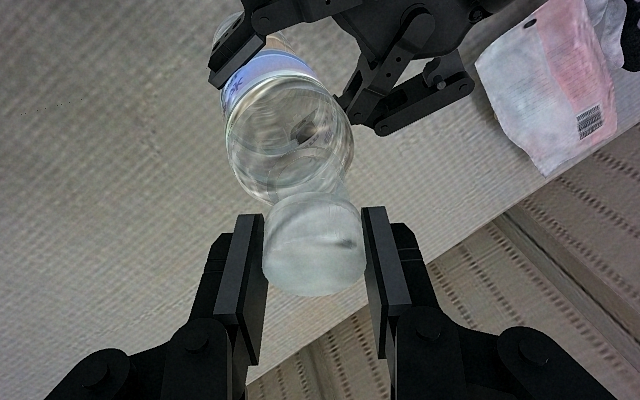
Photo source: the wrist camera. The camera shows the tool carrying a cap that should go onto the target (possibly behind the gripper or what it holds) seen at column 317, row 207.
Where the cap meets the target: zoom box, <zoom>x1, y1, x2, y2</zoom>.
<zoom>180, 110, 370, 300</zoom>
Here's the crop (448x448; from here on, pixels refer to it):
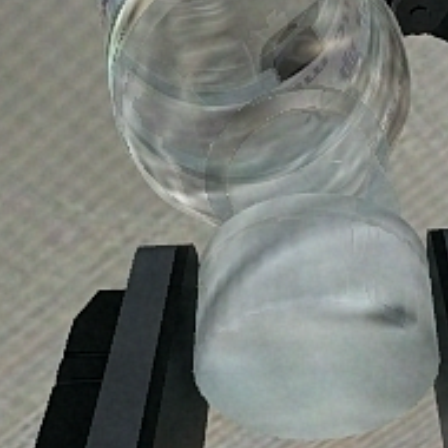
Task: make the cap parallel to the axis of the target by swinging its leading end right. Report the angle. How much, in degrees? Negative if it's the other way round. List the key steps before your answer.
Leading end at [314, 275]
10 mm back along its center line: [317, 336]
If it were straight, that would be at [334, 326]
The difference has a component of 19.8 px left
At about 8.04 px/mm, that's 19.8 / 8.04 = 2.5 mm
Its back end leans asin(2.5 / 10) = 14° that way, so its leading end points right
Answer: -14
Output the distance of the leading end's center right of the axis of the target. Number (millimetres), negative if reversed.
-3.7
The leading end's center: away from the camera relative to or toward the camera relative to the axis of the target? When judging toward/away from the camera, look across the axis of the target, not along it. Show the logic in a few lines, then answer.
Leading end at [314, 275], target at [323, 229]
Gap along the axis ≈ 17.2 mm
Pushed straight on, it lands at [286, 201]
Its miss has a component of 39.5 px toward the camera
Scale that way ≈ 5.19 px/mm
Offset = 39.5 / 5.19 = 7.6 mm
Answer: Toward
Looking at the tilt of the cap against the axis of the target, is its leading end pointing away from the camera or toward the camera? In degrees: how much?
Toward, 6°
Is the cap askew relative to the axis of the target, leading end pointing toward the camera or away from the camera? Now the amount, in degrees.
Toward, 6°
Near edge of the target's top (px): [299, 166]
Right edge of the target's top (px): [399, 198]
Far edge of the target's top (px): [345, 284]
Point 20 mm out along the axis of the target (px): [360, 316]
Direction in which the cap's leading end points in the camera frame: [-0.05, -0.72, 0.70]
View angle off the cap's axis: 50°
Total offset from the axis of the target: 8.4 mm
